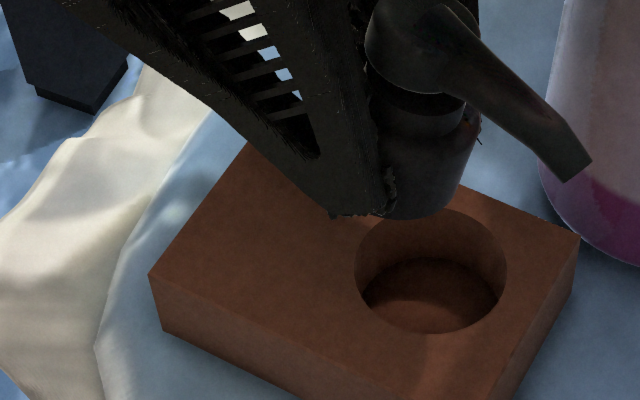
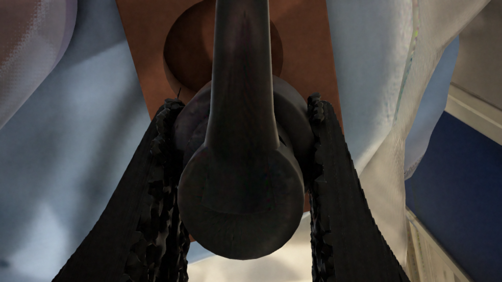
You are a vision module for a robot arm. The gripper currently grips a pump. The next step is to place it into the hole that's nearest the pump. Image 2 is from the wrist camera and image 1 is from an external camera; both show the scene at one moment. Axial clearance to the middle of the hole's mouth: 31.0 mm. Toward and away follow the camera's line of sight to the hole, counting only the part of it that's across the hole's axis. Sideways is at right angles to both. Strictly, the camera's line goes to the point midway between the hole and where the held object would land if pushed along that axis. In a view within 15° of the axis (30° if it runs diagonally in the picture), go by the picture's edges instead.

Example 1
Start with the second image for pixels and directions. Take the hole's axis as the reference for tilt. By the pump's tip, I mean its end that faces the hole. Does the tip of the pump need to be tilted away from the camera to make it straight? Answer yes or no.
no
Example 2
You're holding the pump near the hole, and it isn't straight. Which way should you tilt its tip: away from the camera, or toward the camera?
toward
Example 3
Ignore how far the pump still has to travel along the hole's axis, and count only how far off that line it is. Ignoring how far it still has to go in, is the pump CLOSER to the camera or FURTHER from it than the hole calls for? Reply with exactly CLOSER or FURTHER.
FURTHER
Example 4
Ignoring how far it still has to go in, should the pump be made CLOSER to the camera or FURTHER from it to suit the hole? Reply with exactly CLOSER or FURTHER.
CLOSER
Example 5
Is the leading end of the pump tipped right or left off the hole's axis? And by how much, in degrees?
9° right
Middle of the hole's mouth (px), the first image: [430, 268]
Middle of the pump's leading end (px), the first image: [385, 163]
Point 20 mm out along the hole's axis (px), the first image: [431, 216]
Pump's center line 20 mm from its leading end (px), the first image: [410, 95]
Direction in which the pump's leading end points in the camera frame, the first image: [-0.21, 0.64, 0.74]
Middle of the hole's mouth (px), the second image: [224, 59]
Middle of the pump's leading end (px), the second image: [248, 136]
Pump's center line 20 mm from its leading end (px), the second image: [240, 161]
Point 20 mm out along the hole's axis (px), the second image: [234, 79]
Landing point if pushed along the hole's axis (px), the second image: [230, 96]
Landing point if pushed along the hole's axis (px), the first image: [387, 247]
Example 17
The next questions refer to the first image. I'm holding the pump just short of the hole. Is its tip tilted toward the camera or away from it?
Toward the camera.
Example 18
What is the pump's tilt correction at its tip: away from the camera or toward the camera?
The tip needs 6° away from the camera.
